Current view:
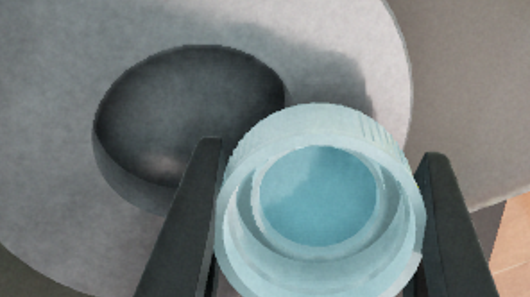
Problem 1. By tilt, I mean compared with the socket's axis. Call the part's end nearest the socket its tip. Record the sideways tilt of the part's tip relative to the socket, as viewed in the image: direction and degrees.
Right, 11°
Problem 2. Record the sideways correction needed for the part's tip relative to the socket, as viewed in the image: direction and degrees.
Left, 11°
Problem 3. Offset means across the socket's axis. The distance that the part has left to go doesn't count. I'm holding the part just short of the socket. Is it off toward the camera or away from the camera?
It's off away from the camera.
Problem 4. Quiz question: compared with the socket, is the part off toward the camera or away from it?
Away from it
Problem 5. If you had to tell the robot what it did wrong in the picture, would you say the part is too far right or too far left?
I'd say it's too far right.
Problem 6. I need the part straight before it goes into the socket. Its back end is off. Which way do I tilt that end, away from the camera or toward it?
Away from the camera.
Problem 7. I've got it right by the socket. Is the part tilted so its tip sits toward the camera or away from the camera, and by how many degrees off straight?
Tip away from the camera, 13°
